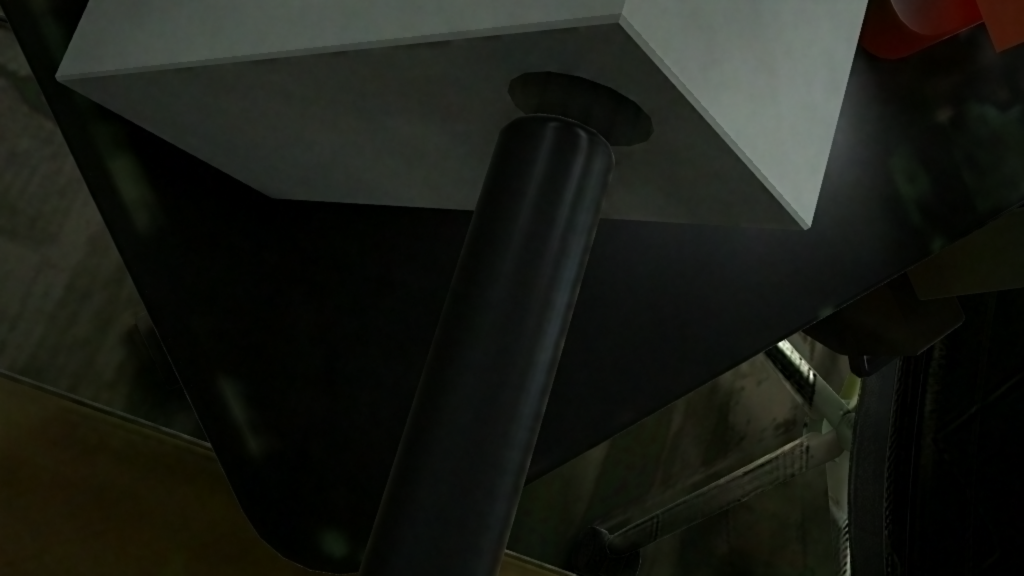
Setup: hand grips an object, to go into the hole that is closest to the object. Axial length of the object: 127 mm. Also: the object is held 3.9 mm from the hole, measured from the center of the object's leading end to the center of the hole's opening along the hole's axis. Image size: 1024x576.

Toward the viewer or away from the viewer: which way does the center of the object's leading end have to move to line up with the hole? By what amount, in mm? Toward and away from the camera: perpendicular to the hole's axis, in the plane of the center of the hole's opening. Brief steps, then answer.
Leading end at (561, 134), hole at (580, 111)
Gap along the axis ≈ 3.9 mm
Pushed straight in, it lands at (574, 95)
Its miss has a component of 12.8 px toward the viewer
Scale that way ≈ 4.5 px/mm
Offset = 12.8 / 4.5 = 2.8 mm
So: 2.8 mm away

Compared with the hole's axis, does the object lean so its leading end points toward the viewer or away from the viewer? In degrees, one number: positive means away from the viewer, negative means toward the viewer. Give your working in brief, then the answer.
If it were straight, the object would be seen about 68° from end-on
It's seen about 66° from end-on
Its tail end leans 68 - 66 = 2° toward the viewer, so its leading end points away from the viewer
So: 2

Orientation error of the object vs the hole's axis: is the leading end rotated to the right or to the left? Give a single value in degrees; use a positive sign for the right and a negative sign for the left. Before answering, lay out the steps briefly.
Leading end at (561, 134)
30 mm back along its center line: (463, 462)
If it were straight, that would be at (456, 461)
The difference has a component of 6.8 px to the right
At about 12.21 px/mm, that's 6.8 / 12.21 = 0.6 mm
Its tail end leans asin(0.6 / 30) = 1° that way, so its leading end points to the left
So: -1

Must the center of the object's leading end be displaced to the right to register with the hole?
Yes
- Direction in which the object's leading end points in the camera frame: [0.28, -0.93, 0.24]
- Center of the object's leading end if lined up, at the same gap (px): (568, 148)
